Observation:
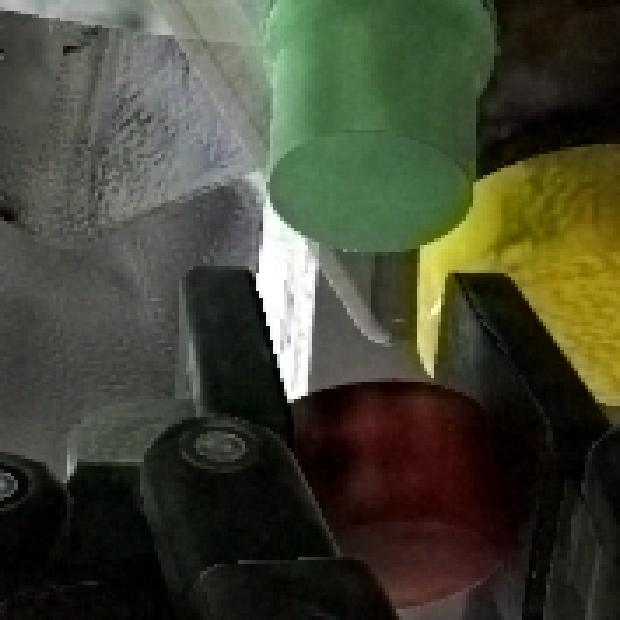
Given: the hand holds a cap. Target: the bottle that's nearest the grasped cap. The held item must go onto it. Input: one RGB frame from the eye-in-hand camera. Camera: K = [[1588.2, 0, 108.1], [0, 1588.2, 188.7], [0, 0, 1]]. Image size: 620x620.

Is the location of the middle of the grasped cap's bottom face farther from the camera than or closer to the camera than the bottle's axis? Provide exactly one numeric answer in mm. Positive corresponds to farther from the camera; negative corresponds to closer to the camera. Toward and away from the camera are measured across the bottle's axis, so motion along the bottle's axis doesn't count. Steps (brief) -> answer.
Leading end at [365, 439], bottle at [368, 195]
Gap along the axis ≈ 26.8 mm
Pushed straight on, it lands at [377, 217]
Its miss has a component of 21.7 px farther from the camera
Scale that way ≈ 5.61 px/mm
Offset = 21.7 / 5.61 = 3.9 mm
So: 3.9

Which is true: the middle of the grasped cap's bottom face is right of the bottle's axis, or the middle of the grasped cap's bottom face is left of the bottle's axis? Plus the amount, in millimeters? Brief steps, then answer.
Leading end at [365, 439], bottle at [368, 195]
Gap along the axis ≈ 26.8 mm
Pushed straight on, it lands at [377, 217]
Its miss has a component of 10.6 px right
Scale that way ≈ 9.54 px/mm
Offset = 10.6 / 9.54 = 1.1 mm
So: 1.1 mm right

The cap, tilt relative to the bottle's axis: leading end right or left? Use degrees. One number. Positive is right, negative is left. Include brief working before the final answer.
Leading end at [365, 439]
10 mm back along its center line: [379, 535]
If it were straight, that would be at [360, 534]
The difference has a component of 18.8 px right
At about 10.86 px/mm, that's 18.8 / 10.86 = 1.7 mm
Its back end leans asin(1.7 / 10) = 10° that way, so its leading end points left
So: -10
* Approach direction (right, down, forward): [0.14, -0.80, 0.59]
